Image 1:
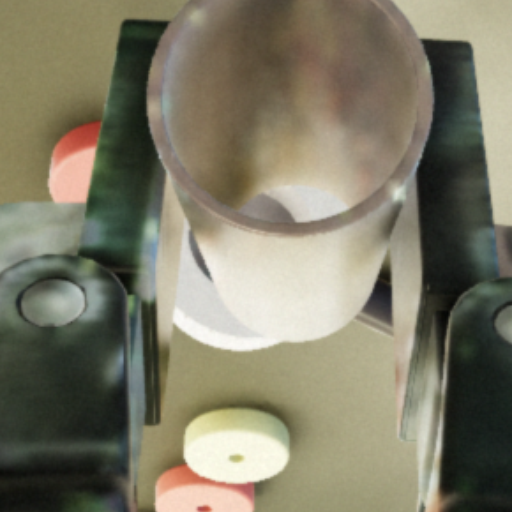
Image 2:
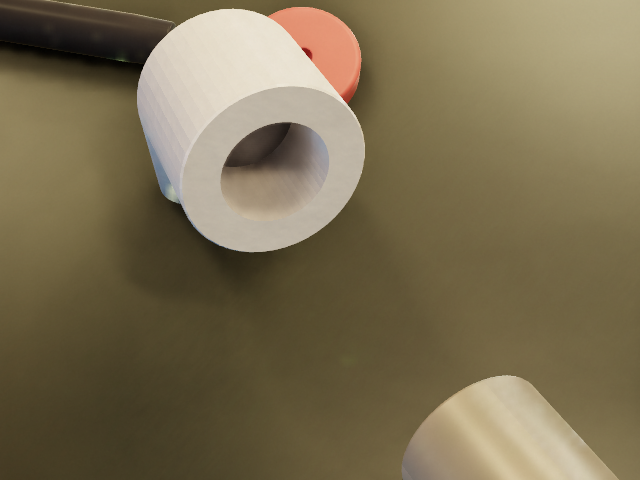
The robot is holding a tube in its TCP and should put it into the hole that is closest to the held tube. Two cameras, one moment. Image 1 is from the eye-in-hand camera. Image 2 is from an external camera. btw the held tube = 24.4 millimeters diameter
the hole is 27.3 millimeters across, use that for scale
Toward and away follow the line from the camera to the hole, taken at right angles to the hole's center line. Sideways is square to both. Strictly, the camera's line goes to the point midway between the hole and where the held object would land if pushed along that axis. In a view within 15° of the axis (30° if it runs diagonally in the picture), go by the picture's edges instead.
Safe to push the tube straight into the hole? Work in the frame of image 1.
No. Tilt the tube's tail end 5.2° right and 2.2° down in the image, pivoting on its leading end. Shift the tube 18 mm up in the image. Then slide it straight in.
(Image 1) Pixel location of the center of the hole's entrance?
(251, 232)
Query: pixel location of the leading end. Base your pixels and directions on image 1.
(295, 258)
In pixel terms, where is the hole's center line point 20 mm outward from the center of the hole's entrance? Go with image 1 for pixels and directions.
(256, 219)
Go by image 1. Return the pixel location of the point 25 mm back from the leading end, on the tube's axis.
(294, 228)
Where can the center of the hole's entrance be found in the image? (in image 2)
(275, 173)
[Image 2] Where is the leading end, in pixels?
(470, 437)
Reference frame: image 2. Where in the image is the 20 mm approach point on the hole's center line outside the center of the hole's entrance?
(305, 219)
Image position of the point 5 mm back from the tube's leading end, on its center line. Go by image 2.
(489, 460)
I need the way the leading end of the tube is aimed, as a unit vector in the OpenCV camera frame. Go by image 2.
[-0.45, -0.55, 0.70]
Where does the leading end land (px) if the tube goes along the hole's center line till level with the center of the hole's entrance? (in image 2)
(253, 113)
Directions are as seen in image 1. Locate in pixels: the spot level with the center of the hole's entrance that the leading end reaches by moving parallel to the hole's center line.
(253, 314)
